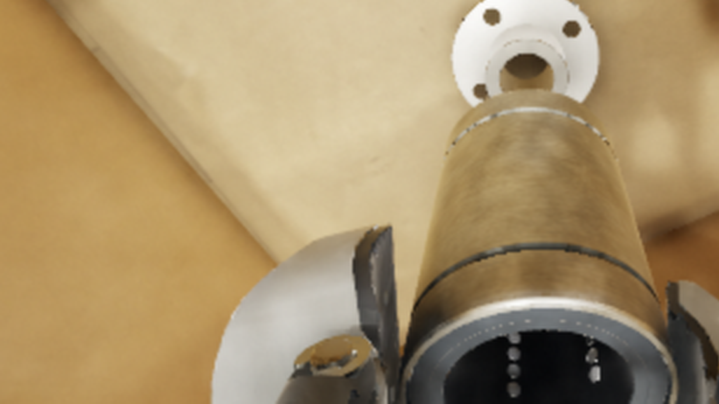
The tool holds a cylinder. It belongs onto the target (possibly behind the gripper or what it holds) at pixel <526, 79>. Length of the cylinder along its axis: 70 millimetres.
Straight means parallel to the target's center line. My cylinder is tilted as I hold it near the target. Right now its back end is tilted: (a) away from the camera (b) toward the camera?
a
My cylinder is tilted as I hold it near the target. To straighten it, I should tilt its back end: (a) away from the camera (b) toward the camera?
b
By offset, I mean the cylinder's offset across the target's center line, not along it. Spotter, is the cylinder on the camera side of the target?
No
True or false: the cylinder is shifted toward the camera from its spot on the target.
False
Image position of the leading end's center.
[529, 162]
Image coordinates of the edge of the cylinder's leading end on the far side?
[532, 226]
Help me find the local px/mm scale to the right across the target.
3.0
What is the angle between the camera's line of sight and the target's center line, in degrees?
20.2
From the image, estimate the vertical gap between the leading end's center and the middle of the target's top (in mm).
23.8
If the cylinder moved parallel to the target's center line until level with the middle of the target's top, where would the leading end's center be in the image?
[527, 128]
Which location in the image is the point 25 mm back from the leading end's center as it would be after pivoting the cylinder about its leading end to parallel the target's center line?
[531, 210]
